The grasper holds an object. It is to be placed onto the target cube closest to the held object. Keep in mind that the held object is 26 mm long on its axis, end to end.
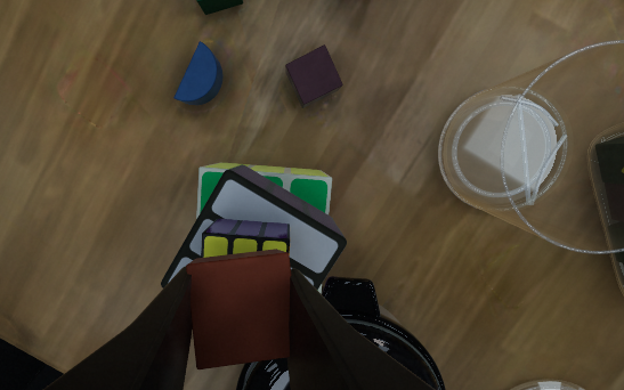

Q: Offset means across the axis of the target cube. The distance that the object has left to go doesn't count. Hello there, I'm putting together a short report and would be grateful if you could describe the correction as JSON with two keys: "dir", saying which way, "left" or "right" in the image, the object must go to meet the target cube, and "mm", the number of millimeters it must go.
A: {"dir": "left", "mm": 1}
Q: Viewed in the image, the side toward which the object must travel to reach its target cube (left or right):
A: Left
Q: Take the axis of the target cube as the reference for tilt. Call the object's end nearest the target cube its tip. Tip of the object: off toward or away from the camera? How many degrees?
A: Away, 14°
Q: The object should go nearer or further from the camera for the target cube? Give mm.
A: Nearer, 2 mm.
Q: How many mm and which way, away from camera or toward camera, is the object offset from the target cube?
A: 2 mm away from the camera.
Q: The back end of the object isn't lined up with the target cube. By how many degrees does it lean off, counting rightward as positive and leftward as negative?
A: +4°
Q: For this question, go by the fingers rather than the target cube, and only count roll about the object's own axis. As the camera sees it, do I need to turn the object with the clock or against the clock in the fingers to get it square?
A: with
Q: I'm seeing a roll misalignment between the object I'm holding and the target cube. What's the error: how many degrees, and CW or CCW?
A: 10° CCW
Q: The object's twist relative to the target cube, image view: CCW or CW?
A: CCW
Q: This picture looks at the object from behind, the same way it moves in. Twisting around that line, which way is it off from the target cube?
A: Counterclockwise.
